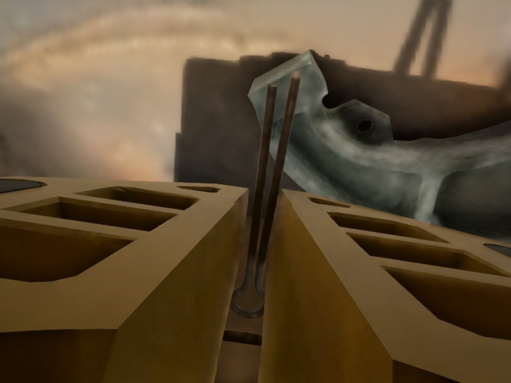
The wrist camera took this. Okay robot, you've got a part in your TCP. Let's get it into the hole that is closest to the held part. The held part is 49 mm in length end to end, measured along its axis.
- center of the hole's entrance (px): [242, 337]
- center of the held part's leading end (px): [247, 317]
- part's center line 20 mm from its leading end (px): [259, 233]
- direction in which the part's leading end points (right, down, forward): [-0.12, 0.87, 0.47]
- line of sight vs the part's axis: 46 degrees
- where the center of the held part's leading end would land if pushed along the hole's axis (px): [242, 348]

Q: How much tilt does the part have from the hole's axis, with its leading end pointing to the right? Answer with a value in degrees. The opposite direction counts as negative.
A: -1

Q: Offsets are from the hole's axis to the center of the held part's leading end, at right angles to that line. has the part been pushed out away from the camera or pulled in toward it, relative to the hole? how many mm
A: pulled in toward the camera, 3 mm

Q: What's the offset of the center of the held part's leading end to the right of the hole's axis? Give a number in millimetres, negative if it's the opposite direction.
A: 0
